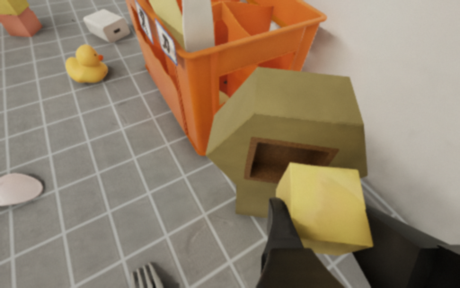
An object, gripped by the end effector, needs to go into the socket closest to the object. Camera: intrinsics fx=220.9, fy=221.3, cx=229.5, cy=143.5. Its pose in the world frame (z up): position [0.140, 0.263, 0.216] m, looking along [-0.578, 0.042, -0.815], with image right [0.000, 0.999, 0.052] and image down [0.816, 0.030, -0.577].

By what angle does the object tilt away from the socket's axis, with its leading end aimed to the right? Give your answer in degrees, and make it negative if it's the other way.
0
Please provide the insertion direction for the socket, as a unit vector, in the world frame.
[-0.99, 0.12, 0.00]
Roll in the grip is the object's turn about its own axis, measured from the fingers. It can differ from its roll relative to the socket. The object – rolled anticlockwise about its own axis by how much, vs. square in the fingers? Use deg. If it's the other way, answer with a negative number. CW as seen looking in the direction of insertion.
0
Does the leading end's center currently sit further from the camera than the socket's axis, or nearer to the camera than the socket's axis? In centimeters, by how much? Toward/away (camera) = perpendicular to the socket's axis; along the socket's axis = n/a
Nearer, 0.11 cm
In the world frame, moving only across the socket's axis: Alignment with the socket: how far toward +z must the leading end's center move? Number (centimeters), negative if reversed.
-0.56
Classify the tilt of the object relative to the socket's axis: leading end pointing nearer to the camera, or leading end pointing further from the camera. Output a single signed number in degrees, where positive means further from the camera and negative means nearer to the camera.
-4
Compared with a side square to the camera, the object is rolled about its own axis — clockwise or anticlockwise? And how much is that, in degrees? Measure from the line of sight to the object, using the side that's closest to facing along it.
Clockwise, 22 degrees
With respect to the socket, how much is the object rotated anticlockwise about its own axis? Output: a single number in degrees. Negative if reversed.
0
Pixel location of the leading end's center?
[312, 179]
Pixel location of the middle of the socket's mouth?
[285, 166]
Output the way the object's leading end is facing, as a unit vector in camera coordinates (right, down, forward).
[0.10, -0.84, 0.53]
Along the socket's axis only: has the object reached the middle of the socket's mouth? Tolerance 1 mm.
No
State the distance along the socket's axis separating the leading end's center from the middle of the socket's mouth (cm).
0.98 cm
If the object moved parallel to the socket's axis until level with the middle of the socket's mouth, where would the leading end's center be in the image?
[310, 164]
